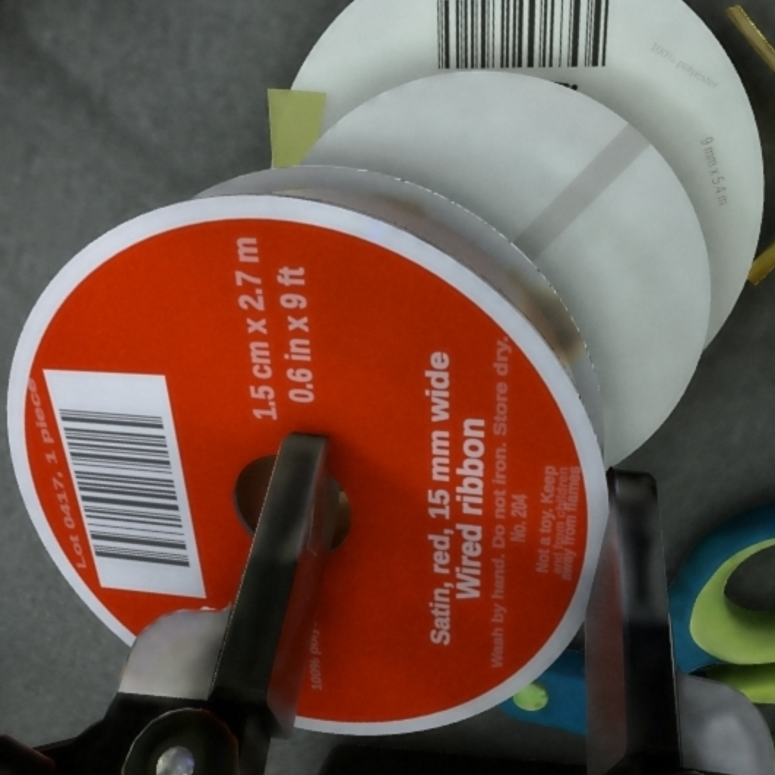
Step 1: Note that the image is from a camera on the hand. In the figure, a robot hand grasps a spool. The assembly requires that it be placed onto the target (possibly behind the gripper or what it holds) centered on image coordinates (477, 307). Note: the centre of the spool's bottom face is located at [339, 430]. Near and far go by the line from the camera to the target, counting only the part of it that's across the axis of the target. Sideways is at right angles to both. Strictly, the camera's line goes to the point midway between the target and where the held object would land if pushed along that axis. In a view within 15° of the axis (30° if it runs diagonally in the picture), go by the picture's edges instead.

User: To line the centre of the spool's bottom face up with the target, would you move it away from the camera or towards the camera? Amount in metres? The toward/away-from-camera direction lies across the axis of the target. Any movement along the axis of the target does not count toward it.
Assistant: 0.033 m towards
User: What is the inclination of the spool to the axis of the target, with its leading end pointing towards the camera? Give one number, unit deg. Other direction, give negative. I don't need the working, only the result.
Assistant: 3.8
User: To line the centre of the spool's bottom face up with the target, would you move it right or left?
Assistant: Right
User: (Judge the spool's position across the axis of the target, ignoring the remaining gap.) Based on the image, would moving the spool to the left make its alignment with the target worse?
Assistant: Yes
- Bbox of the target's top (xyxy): [262, 74, 708, 501]
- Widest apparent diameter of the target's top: 453 px
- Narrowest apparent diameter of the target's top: 427 px
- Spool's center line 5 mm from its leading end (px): [330, 444]
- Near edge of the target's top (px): [588, 91]
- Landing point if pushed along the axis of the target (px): [346, 418]
